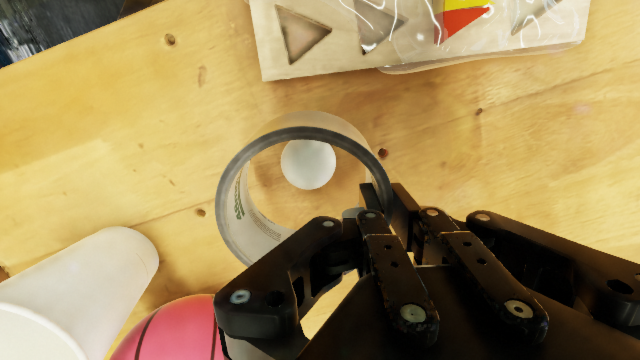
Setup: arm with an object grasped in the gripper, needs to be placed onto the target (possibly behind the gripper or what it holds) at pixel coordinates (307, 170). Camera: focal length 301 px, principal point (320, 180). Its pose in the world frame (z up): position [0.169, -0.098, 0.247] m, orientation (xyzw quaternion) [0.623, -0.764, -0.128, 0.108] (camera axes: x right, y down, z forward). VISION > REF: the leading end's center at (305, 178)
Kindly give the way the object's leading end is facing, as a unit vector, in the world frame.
[0.04, -0.01, -1.00]
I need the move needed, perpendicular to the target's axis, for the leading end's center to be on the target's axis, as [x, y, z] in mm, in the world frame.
[4.7, -2.2, 0.0]
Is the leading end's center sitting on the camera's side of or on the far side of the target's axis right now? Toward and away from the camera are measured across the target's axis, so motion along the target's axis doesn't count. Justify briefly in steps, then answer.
Leading end at (305, 178), target at (307, 170)
Gap along the axis ≈ 2.6 mm
Pushed straight on, it lands at (305, 177)
Its miss has a component of 7.4 px away from the camera
Scale that way ≈ 1.43 px/mm
Offset = 7.4 / 1.43 = 5.2 mm
Answer: far side
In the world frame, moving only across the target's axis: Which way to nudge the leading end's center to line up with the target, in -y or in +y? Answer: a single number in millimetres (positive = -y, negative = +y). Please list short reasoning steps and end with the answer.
Move right ≈ 0.6 mm, along [-0.32, -0.95, 0.00]
Move away from the camera ≈ -5.2 mm, along [-0.95, 0.32, 0.00]
y: 0.6 × -0.95 + -5.2 × 0.32 = -2.2 mm
Answer: +2.2
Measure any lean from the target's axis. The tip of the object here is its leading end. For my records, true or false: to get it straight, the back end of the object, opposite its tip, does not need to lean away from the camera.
True
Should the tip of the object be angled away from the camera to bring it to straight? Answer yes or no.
yes
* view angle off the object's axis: 21 deg
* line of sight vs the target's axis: 17 deg
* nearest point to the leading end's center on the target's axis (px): (307, 171)
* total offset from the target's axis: 5.2 mm
